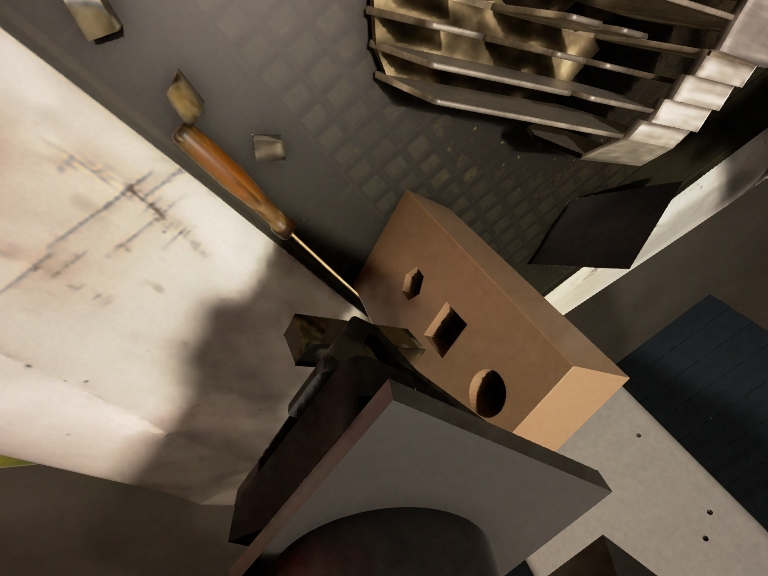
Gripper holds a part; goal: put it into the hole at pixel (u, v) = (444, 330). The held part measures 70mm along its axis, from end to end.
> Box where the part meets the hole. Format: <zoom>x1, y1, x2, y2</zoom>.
<zoom>240, 270, 490, 520</zoom>
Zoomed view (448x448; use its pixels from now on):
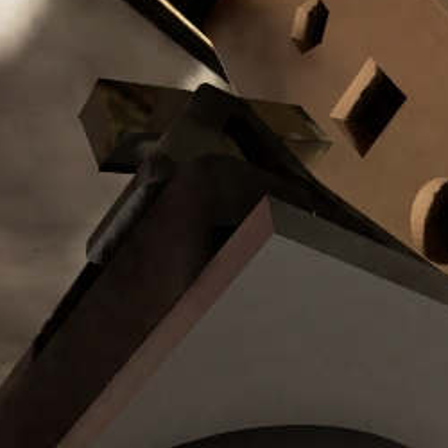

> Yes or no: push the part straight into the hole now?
No. Tilt the part's rear end 2° up in the image and 11° farther from the camera, pivoting on its leading end. Shift the part 14.9 mm up in the image and 12.3 mm closer to the camera. Then guide it straight in.

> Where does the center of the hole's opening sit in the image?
[365, 107]

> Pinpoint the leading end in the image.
[300, 147]

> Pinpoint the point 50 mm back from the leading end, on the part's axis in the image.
[164, 133]

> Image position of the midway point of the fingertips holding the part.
[207, 124]

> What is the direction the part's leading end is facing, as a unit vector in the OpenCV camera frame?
[0.70, 0.18, 0.69]

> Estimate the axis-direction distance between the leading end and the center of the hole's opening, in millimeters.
10.9 mm

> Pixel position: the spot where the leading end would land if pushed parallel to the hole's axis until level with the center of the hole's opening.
[329, 152]

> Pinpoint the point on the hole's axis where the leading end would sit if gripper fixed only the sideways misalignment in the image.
[336, 100]

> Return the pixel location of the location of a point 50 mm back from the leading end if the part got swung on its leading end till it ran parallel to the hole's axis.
[146, 119]
